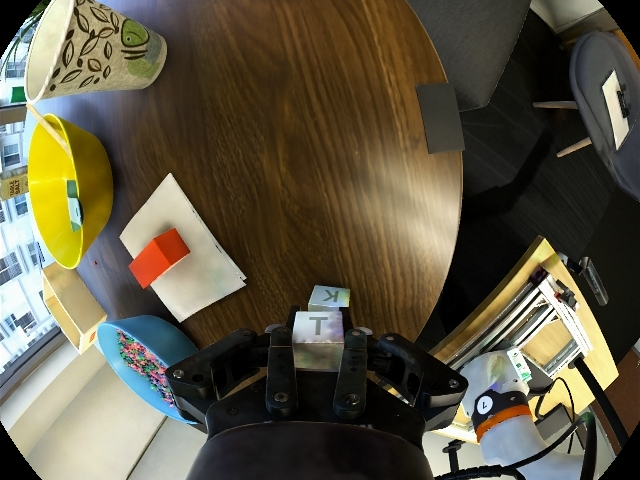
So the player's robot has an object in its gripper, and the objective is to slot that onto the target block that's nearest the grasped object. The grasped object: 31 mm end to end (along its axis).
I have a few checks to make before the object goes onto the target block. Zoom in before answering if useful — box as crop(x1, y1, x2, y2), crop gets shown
crop(270, 260, 380, 370)
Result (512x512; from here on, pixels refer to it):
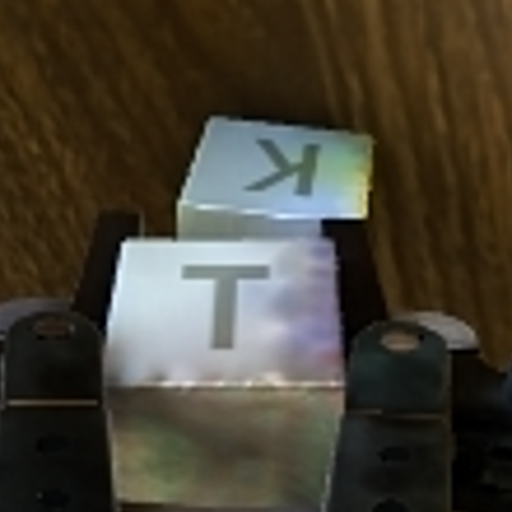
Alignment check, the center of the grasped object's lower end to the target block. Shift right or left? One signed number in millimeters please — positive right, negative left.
4.1
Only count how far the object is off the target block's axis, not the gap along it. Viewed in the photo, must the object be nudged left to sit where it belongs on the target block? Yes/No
No
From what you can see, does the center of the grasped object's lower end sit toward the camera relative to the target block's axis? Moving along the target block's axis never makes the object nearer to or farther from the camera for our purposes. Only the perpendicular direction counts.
yes
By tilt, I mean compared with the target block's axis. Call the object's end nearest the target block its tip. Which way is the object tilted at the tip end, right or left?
Left
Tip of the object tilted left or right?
Left
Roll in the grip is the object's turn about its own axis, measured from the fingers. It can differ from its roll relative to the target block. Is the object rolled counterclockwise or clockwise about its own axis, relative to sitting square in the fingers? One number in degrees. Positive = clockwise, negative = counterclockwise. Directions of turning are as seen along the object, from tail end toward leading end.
-2
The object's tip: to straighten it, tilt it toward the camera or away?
Toward, by 3°.
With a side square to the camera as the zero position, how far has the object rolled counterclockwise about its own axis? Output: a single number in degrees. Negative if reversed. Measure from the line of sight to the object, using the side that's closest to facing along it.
3
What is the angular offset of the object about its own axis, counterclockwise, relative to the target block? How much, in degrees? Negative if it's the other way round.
3
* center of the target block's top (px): (264, 287)
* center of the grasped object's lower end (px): (229, 319)
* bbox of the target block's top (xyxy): [175, 203, 363, 363]
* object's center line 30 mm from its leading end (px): (222, 466)
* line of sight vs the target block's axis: 40 deg
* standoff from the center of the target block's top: 19.8 mm
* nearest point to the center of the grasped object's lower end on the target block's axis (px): (245, 368)
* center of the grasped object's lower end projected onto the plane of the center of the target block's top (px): (250, 239)
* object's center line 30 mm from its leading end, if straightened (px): (188, 468)
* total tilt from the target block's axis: 8 deg
